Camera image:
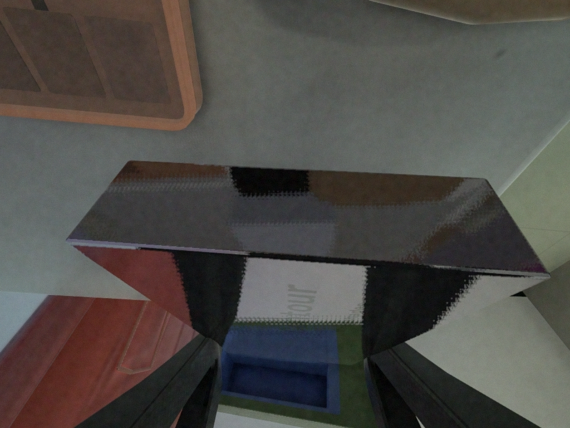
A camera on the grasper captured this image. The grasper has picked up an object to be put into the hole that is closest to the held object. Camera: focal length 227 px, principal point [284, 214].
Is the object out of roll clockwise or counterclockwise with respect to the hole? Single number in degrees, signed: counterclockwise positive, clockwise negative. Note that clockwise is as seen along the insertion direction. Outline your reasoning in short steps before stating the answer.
Across its leading end, its midline runs from [231, 333] to [350, 345]
Matched to the hole, that would run from [232, 330] to [350, 348]
So it's rolled about 3° counterclockwise
Answer: 3

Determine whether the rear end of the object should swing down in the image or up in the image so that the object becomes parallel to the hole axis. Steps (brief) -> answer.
Leading end at [290, 339]
50 mm back along its center line: [291, 310]
If it were straight, that would be at [279, 287]
The difference has a component of 22.4 px down in the image
At about 2.88 px/mm, that's 22.4 / 2.88 = 7.8 mm
Its rear end leans asin(7.8 / 50) = 9° that way, so its leading end points up in the image
Answer: up

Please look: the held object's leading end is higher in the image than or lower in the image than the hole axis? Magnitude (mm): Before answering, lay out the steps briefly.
Leading end at [290, 339], hole at [270, 375]
Gap along the axis ≈ 24.0 mm
Pushed straight in, it lands at [293, 354]
Its miss has a component of 20.8 px up in the image
Scale that way ≈ 2.13 px/mm
Offset = 20.8 / 2.13 = 9.8 mm
Answer: higher, 9.8 mm

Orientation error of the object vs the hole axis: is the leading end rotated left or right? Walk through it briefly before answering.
Leading end at [290, 339]
50 mm back along its center line: [291, 310]
If it were straight, that would be at [279, 287]
The difference has a component of 11.5 px right
At about 3.01 px/mm, that's 11.5 / 3.01 = 3.8 mm
Its rear end leans asin(3.8 / 50) = 4° that way, so its leading end points left
Answer: left

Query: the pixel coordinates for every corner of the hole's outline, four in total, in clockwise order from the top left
[223, 349], [328, 363], [328, 408], [211, 388]

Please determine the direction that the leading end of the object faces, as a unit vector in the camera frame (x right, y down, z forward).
[0.01, 0.62, 0.79]

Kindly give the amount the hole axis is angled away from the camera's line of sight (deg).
14°

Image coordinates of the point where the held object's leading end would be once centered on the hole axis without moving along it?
[264, 363]
